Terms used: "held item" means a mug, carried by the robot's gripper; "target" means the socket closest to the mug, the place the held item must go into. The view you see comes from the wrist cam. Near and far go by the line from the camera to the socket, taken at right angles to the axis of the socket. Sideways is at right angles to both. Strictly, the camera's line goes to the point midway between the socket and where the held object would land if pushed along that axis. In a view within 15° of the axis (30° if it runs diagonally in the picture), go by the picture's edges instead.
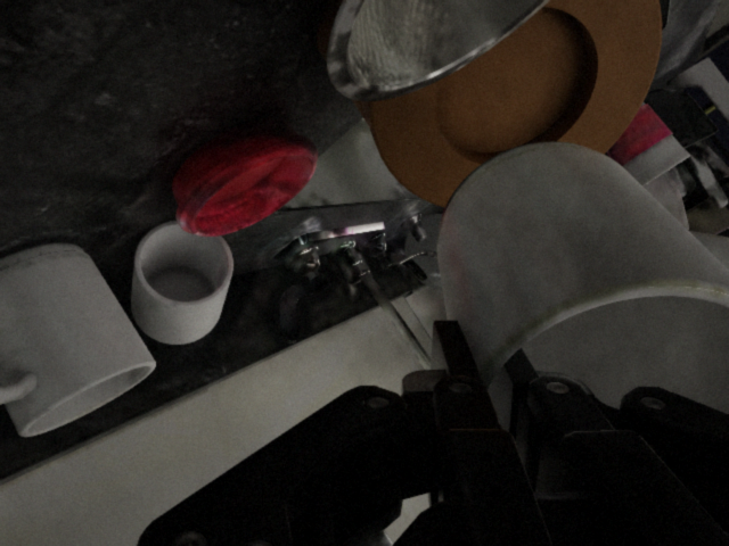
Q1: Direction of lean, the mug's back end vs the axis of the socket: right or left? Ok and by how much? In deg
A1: left, 2 degrees
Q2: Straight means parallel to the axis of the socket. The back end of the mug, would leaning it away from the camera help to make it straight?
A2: Yes
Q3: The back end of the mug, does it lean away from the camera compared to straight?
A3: No
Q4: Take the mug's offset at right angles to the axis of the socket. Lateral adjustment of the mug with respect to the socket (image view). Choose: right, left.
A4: Right
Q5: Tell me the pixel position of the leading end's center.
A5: x=533, y=228
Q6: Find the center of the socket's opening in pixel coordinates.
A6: x=516, y=93
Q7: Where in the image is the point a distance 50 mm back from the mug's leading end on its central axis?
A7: x=572, y=312
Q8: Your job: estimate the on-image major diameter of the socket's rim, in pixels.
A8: 181 px
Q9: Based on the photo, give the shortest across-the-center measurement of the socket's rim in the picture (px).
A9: 136 px
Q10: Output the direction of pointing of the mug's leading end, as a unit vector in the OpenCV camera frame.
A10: [-0.01, -0.58, 0.81]
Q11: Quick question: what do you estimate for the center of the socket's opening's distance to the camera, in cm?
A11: 29.7 cm
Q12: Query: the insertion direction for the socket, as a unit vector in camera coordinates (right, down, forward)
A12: [-0.18, -0.69, 0.70]
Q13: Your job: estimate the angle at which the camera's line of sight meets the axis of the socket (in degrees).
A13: 36 degrees
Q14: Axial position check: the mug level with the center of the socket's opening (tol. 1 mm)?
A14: no
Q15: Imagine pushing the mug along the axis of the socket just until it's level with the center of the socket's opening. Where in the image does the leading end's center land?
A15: x=466, y=120
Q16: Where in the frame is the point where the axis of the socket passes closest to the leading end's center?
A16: x=597, y=197
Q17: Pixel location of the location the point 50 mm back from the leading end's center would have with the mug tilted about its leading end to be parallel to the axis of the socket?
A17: x=593, y=327
